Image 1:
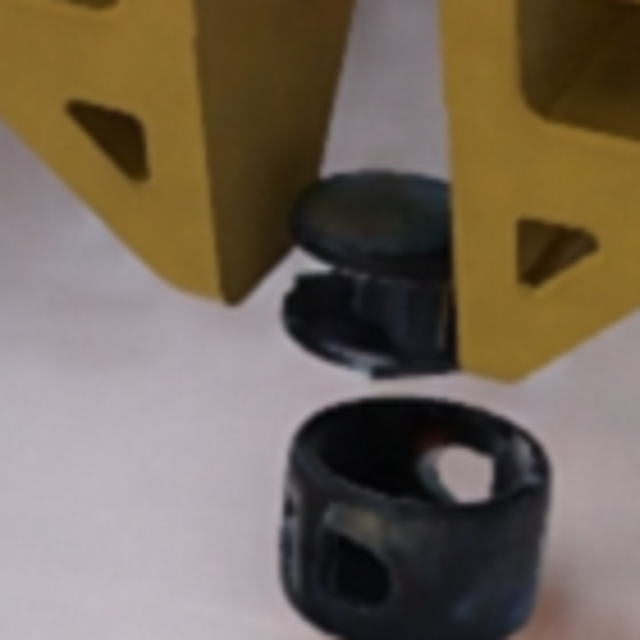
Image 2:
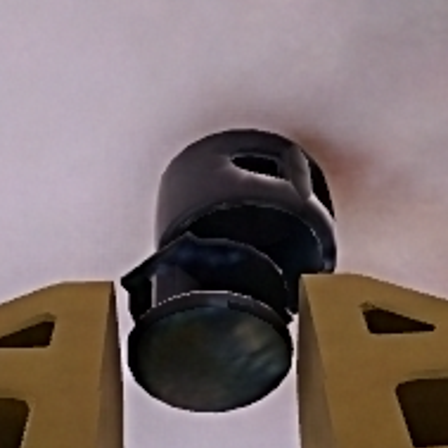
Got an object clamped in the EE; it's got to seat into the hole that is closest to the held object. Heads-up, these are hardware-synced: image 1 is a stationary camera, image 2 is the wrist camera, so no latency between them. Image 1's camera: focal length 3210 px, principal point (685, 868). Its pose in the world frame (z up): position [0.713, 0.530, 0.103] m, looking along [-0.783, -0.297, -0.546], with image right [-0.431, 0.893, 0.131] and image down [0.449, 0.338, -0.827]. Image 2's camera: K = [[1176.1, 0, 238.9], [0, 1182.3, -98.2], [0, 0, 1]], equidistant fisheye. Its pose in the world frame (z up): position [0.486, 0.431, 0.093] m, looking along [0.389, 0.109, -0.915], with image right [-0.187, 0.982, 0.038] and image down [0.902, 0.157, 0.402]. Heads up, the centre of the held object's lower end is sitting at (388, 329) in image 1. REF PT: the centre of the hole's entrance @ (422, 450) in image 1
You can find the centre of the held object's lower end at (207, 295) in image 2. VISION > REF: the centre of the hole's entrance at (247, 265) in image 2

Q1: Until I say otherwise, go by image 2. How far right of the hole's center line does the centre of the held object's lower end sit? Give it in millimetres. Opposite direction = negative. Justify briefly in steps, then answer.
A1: Leading end at (207, 295), hole at (247, 265)
Gap along the axis ≈ 6.3 mm
Pushed straight in, it lands at (206, 246)
Its miss has a component of 39.4 px left
Scale that way ≈ 11.4 px/mm
Offset = 39.4 / 11.4 = 3.5 mm
=> -3.5
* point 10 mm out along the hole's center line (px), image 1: (436, 300)
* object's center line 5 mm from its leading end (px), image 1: (395, 254)
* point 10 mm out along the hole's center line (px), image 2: (252, 345)
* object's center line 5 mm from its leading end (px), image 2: (209, 338)
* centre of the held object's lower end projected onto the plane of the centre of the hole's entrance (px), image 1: (380, 422)

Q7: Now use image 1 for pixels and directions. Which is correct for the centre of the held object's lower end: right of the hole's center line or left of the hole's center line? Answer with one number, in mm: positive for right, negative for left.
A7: -2.7
